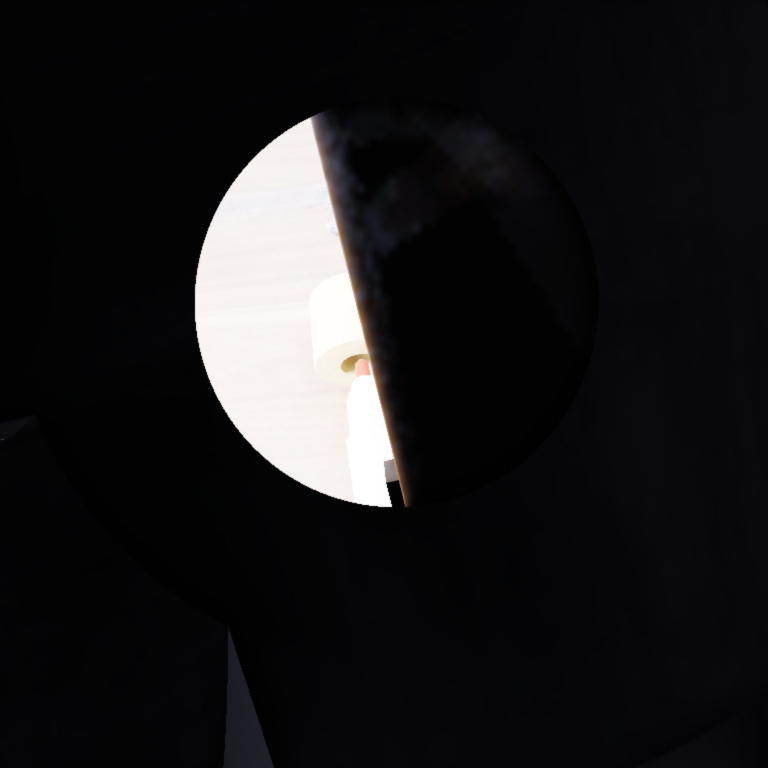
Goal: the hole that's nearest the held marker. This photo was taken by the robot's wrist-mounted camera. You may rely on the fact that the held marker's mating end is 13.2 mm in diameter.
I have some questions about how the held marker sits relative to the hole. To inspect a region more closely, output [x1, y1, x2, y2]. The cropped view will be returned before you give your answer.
[260, 210, 530, 480]
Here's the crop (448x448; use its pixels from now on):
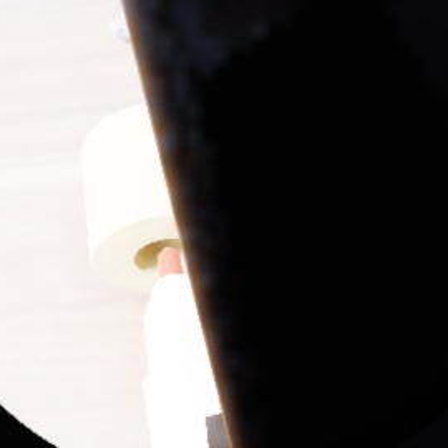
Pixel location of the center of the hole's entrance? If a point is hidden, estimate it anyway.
(168, 256)
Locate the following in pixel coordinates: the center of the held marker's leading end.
(167, 246)
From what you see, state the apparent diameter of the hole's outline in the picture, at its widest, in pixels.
69 px
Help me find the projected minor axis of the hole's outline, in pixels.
35 px
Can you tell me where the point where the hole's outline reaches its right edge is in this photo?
(202, 252)
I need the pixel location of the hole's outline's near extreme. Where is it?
(166, 239)
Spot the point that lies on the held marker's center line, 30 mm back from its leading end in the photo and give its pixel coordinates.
(192, 391)
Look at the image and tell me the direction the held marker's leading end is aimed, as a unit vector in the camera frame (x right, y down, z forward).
[-0.17, -0.86, 0.47]
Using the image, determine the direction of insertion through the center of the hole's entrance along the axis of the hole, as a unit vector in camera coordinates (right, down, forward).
[-0.14, -0.88, 0.45]
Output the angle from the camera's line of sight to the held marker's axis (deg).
58.0°
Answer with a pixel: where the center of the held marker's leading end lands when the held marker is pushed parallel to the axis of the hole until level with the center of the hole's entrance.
(165, 232)
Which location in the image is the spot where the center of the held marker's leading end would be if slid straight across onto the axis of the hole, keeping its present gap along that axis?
(170, 270)
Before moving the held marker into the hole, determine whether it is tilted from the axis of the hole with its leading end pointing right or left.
left
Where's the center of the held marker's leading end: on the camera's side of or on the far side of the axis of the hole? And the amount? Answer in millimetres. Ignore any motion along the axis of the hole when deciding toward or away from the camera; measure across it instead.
camera's side, 10 mm
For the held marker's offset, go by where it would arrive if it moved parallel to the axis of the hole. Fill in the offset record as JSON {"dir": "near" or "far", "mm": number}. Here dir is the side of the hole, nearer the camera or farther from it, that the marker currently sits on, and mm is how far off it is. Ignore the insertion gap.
{"dir": "near", "mm": 10}
